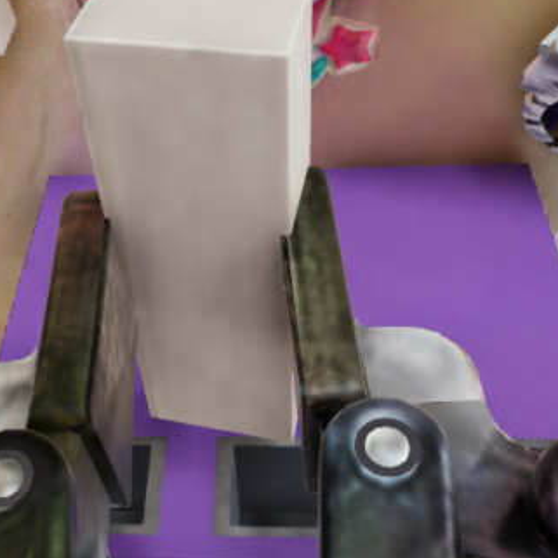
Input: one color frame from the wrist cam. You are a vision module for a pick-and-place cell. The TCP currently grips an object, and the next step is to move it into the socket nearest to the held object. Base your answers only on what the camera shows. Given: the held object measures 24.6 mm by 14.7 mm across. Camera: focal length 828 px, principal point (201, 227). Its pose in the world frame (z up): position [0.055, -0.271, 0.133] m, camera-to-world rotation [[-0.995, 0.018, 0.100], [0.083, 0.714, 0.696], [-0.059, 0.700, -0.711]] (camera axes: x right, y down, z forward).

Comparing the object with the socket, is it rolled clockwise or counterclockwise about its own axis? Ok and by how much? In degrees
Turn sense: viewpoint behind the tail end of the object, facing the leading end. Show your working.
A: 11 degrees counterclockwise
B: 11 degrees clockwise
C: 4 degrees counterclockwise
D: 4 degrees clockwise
Across its leading end, its midline runs from (162, 381) to (300, 406)
Matched to the socket, that would run from (159, 393) to (301, 393)
So it's rolled about 11° clockwise
Answer: B

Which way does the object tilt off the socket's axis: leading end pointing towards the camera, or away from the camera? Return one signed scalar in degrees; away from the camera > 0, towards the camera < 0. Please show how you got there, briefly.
Leading end at (229, 393)
50 mm back along its center line: (207, 178)
If it were straight, that would be at (207, 174)
The difference has a component of 4.3 px towards the camera
At about 5.02 px/mm, that's 4.3 / 5.02 = 0.9 mm
Its tail end leans asin(0.9 / 50) = 1° that way, so its leading end points away from the camera
Answer: 1

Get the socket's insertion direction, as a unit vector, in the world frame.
[0.00, 1.00, 0.00]

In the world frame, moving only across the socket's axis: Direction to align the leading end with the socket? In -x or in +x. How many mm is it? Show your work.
Move right ≈ 11.9 mm, along [-1.00, 0.00, -0.05]
Move away from the camera ≈ -3.4 mm, along [0.05, 0.00, -1.00]
x: 11.9 × -1.0 + -3.4 × 0.05 = -12.1 mm
Answer: -x, 12.1 mm

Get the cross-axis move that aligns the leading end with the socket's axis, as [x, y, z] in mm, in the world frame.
[-12.0, 0.0, 2.8]

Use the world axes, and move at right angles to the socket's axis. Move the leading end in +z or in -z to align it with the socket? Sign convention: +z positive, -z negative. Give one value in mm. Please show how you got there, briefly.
Move right ≈ 11.9 mm, along [-1.00, 0.00, -0.05]
Move away from the camera ≈ -3.4 mm, along [0.05, 0.00, -1.00]
z: 11.9 × -0.05 + -3.4 × -1.0 = 2.8 mm
Answer: 2.8

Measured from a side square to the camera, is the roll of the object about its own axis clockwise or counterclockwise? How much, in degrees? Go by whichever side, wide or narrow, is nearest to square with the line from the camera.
clockwise, 18 degrees

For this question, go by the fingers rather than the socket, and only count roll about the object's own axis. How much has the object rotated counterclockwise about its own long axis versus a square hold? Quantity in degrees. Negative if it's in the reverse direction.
-15

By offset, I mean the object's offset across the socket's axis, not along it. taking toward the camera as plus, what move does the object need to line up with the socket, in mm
+3.4 mm

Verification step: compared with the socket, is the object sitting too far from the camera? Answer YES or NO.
YES

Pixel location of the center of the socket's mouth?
(300, 485)

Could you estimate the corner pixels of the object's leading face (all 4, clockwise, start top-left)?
(173, 348), (307, 370), (292, 444), (149, 417)

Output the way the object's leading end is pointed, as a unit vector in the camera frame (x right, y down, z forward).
[0.08, 0.70, 0.71]

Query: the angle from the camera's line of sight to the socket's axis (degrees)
28 degrees

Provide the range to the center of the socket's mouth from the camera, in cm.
16.7 cm

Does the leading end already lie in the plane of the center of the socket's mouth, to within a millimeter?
no

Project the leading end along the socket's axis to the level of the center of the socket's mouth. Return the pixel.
(237, 471)
